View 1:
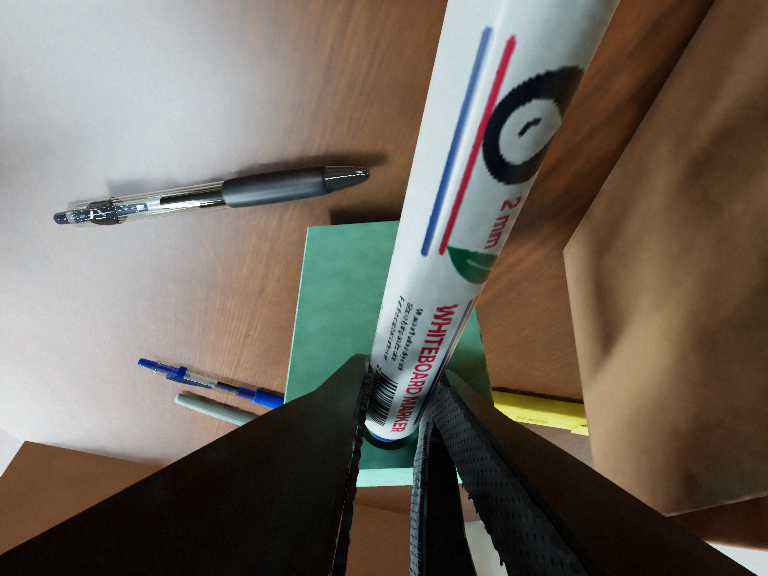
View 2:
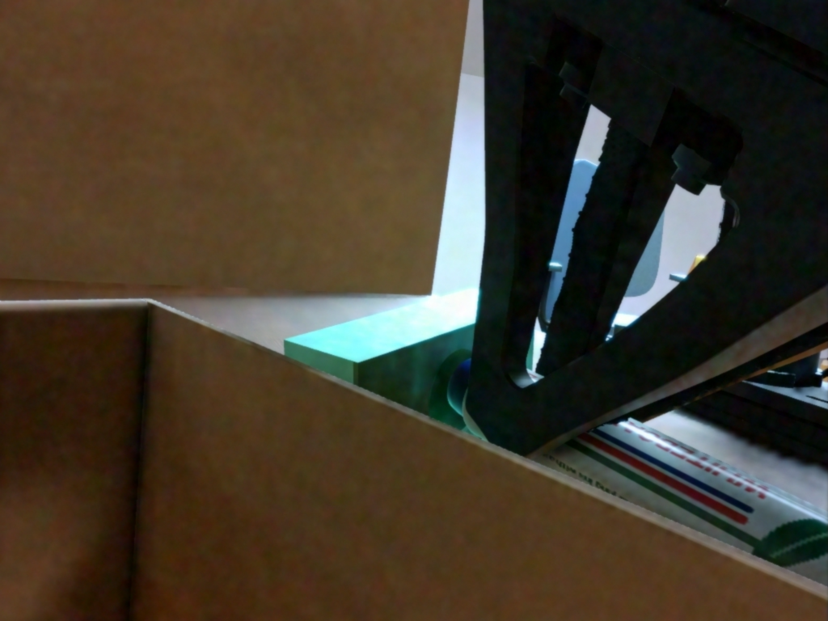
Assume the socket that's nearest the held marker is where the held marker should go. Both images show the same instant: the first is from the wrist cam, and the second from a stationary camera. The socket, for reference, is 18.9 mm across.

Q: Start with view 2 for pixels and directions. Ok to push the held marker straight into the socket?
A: Not yet. Tilt the held marker's back end 9.1° up in the image and 9.5° away from the camera, pivoting on its leading end. Move the held marker 3 mm down in the image. Then slide it straight in.
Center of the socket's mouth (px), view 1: (390, 415)
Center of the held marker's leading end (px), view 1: (386, 421)
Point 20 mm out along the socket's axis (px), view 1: (384, 386)
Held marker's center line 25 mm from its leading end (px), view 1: (401, 377)
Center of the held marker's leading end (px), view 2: (465, 382)
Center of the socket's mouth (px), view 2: (456, 392)
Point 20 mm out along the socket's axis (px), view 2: (540, 418)
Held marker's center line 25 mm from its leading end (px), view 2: (557, 432)
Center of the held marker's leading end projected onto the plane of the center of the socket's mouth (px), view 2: (460, 381)
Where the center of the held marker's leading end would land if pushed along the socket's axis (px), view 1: (386, 423)
